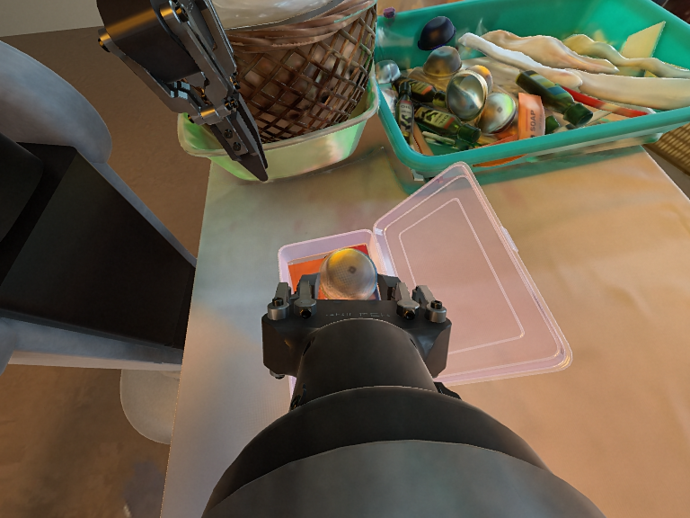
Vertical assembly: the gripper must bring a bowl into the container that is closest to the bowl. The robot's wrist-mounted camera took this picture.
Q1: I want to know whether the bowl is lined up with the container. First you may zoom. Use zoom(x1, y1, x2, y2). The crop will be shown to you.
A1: zoom(130, 50, 540, 460)
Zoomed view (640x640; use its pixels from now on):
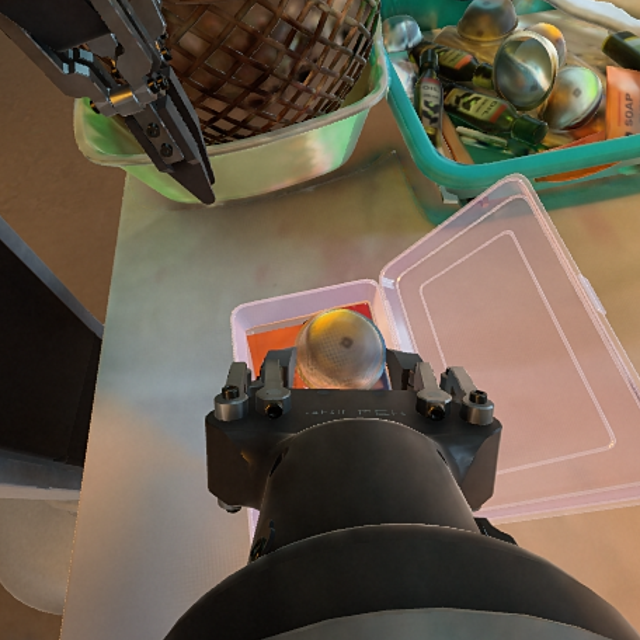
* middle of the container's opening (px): (324, 399)
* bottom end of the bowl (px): (340, 352)
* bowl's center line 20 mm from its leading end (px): (341, 342)
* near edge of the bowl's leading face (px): (350, 397)
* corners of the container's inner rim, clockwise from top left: (232, 307), (375, 278), (443, 519), (255, 561)
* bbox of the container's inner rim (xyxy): [232, 278, 443, 561]
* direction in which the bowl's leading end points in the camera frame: [-0.04, 0.34, 0.94]
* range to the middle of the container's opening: 24.6 cm
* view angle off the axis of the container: 15°
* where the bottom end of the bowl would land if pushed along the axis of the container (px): (341, 359)
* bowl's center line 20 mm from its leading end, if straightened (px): (338, 339)
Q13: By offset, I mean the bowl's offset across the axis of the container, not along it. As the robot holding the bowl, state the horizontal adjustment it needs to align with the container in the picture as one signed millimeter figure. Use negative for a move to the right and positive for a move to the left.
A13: +16 mm
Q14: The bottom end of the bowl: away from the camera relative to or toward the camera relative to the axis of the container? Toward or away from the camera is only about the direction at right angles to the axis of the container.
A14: away
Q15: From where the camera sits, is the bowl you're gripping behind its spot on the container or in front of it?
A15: Behind
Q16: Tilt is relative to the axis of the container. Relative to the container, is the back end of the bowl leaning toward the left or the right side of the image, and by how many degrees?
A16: Toward the right side, 5 degrees
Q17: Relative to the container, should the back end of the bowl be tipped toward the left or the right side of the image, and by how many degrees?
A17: Toward the left side, 5 degrees
